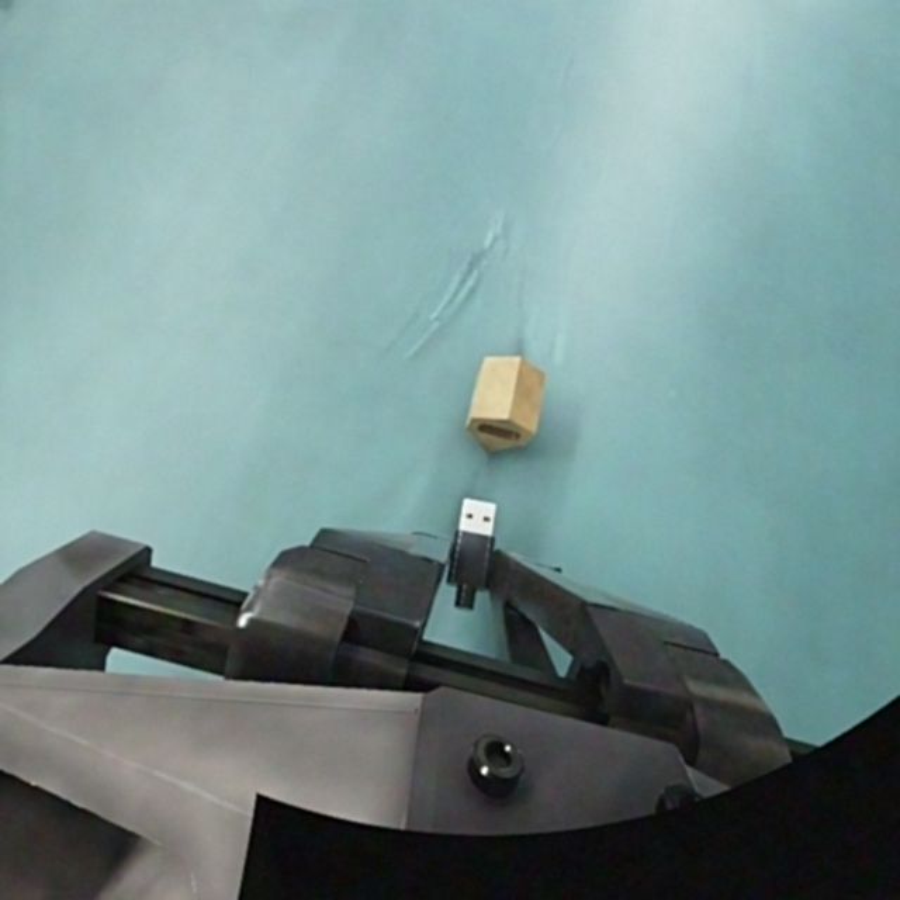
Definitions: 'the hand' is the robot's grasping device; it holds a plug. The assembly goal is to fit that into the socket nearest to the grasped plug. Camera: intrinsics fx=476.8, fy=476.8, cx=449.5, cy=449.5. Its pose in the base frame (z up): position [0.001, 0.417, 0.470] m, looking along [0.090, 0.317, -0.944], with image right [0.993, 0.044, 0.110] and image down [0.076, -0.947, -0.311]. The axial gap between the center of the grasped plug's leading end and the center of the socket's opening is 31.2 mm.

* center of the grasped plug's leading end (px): (479, 504)
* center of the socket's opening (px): (499, 432)
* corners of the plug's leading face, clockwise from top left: (463, 498), (497, 505), (495, 509), (462, 503)
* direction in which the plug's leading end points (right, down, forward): [0.17, -0.86, 0.48]
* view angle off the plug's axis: 67°
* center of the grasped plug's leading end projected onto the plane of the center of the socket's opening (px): (496, 426)
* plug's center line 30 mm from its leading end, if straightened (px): (461, 588)
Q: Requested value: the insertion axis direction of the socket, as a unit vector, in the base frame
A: [0.18, 0.98, 0.00]
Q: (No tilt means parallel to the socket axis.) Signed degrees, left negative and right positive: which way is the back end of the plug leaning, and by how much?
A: +3°
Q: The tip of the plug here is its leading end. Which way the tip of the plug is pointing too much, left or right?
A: It points too much to the left.
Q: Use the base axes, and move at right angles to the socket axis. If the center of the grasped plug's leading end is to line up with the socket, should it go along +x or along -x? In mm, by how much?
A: +x, 2.2 mm
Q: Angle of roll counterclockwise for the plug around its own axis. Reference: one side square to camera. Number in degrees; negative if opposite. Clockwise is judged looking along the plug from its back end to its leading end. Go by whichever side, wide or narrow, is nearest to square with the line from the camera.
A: -4
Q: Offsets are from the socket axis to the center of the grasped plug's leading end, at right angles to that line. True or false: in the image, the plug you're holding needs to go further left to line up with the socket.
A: False
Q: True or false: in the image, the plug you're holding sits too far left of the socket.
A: True
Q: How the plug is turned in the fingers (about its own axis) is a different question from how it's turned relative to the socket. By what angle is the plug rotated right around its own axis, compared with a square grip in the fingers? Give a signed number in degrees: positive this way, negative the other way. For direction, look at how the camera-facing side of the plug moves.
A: -4
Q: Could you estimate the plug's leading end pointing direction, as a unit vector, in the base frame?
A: [0.15, 0.97, -0.17]
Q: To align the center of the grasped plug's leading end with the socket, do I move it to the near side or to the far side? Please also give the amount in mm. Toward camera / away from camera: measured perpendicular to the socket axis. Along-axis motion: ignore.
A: far side, 5.6 mm
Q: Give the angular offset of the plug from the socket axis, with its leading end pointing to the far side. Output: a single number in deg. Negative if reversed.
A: 9
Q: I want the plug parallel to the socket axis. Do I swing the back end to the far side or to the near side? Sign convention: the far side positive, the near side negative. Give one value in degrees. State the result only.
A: 9
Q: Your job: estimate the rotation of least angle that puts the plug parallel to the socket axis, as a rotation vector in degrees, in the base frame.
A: [10, -2, -2]
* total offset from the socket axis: 5.8 mm
